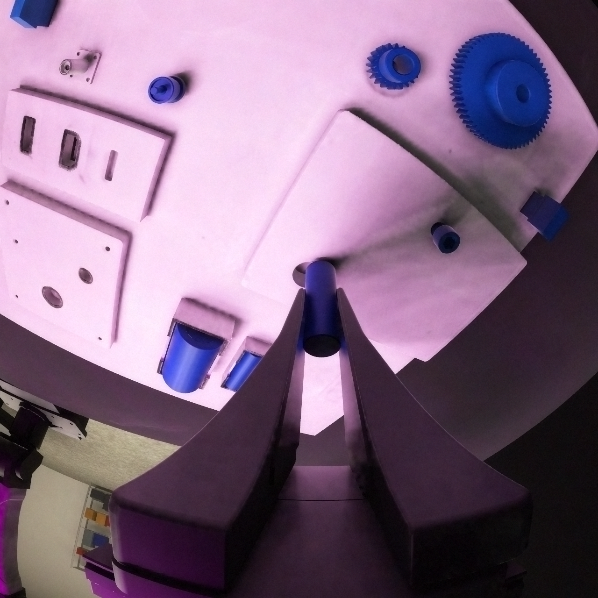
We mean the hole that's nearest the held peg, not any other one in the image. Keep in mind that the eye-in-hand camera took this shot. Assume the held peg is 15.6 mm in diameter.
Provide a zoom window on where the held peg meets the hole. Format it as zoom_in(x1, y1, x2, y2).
zoom_in(240, 230, 390, 380)
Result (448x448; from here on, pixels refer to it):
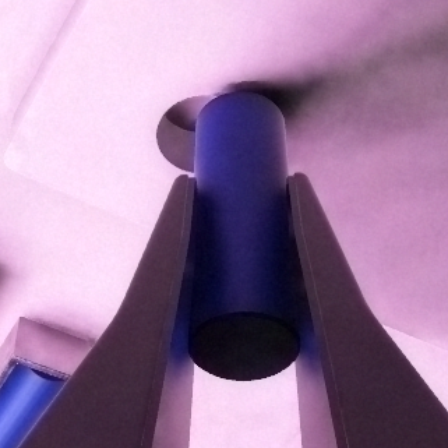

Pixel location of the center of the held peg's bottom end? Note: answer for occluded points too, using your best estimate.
x=240, y=125

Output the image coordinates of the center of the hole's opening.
x=203, y=135

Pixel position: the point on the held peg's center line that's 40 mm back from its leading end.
x=243, y=300

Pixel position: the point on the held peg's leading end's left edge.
x=196, y=127

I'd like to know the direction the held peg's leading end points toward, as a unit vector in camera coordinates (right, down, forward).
[0.04, -0.69, 0.72]

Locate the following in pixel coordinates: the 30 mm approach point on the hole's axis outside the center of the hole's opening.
x=210, y=246

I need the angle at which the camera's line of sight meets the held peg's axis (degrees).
39 deg

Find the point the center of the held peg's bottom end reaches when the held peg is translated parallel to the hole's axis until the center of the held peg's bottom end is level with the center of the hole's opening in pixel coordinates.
x=239, y=117

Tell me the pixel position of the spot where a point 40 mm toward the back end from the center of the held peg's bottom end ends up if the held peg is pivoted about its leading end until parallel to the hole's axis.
x=259, y=284

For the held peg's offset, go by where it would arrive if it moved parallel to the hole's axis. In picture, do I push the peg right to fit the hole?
No

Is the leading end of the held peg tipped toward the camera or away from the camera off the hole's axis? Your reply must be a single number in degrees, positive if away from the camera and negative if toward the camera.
-4

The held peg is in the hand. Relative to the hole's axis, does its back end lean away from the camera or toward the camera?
away

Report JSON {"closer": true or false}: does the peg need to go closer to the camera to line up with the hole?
{"closer": false}

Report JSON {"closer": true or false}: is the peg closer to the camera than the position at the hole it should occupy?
{"closer": true}

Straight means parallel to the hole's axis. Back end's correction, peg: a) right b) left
a

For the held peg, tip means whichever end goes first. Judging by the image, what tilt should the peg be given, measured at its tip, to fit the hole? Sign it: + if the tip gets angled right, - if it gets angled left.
-3°
